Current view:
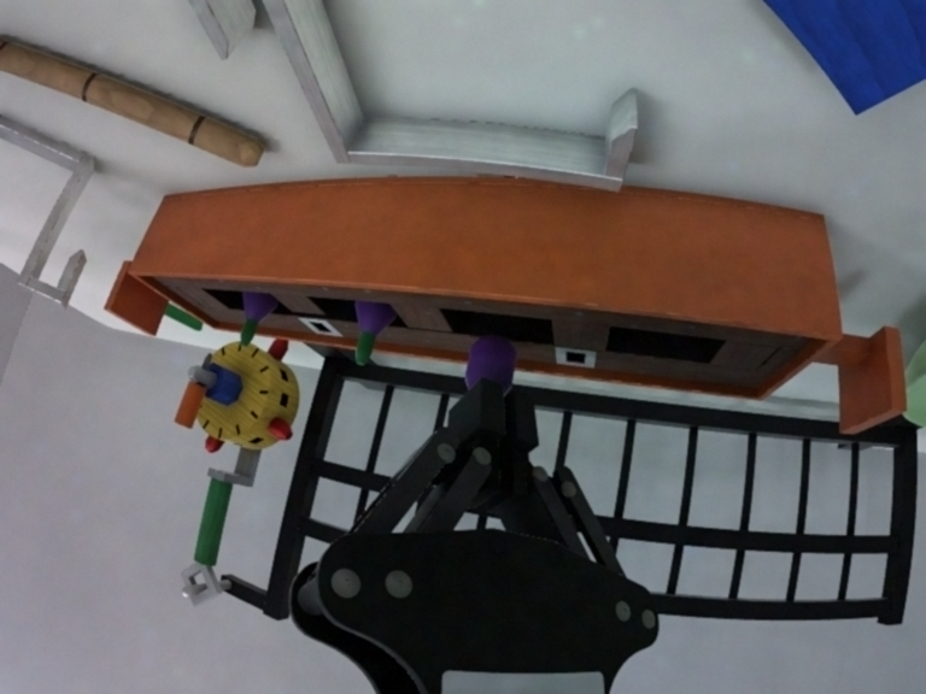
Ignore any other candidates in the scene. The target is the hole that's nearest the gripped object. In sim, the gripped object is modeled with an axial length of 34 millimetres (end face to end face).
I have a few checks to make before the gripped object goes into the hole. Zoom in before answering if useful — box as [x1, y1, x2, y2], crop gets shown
[370, 230, 580, 440]
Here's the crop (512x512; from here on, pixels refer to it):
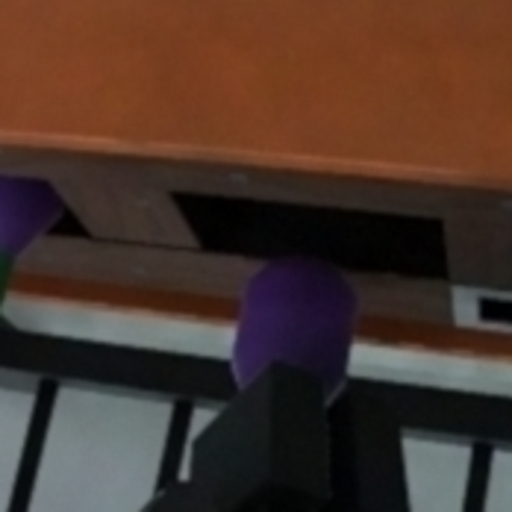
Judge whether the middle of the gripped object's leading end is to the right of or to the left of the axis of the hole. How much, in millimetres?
0 mm
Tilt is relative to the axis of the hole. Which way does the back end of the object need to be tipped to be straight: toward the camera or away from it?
The back end needs to be tipped away from the camera.
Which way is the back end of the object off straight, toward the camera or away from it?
Toward the camera, by 7°.
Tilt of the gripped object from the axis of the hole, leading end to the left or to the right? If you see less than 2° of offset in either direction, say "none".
none
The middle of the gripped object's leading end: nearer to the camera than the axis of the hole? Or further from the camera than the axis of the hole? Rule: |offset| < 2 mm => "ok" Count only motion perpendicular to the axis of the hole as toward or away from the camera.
Further
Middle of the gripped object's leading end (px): (307, 273)
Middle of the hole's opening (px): (310, 238)
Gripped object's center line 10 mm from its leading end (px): (294, 341)
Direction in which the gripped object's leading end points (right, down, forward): [0.20, -0.88, 0.43]
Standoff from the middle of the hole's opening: 4 mm
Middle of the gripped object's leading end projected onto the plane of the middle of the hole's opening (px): (312, 246)
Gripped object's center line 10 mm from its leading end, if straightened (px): (293, 344)
